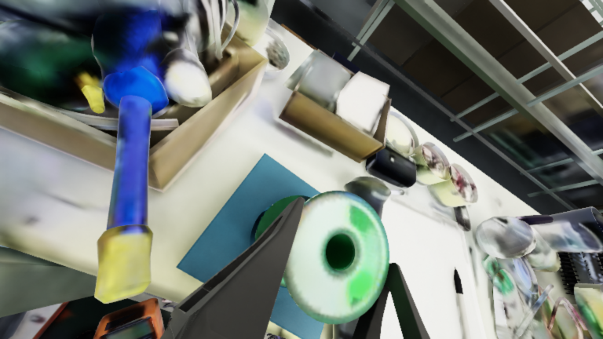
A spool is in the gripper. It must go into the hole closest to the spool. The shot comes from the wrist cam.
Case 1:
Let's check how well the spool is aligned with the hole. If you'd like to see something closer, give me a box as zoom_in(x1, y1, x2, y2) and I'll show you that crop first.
zoom_in(180, 160, 340, 320)
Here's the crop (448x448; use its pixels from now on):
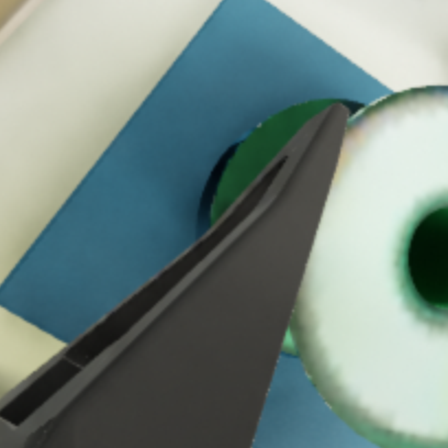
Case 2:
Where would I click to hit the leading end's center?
[331, 220]
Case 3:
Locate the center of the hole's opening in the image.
[310, 226]
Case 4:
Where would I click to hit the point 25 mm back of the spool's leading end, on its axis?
[362, 230]
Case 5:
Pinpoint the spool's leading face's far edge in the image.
[434, 196]
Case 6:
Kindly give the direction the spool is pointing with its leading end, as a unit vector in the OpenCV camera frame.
[-0.38, 0.20, 0.90]
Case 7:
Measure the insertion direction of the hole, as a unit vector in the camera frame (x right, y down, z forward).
[-0.43, 0.39, 0.81]
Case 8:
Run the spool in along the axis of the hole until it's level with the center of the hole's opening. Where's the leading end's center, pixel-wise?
[312, 225]
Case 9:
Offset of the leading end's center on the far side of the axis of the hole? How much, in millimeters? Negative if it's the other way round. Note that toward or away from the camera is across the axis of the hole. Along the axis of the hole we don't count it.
0.7
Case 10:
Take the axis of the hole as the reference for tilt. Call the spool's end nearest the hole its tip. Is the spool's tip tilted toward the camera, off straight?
No.
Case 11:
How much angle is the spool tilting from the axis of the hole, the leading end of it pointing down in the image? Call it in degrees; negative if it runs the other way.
-10.9
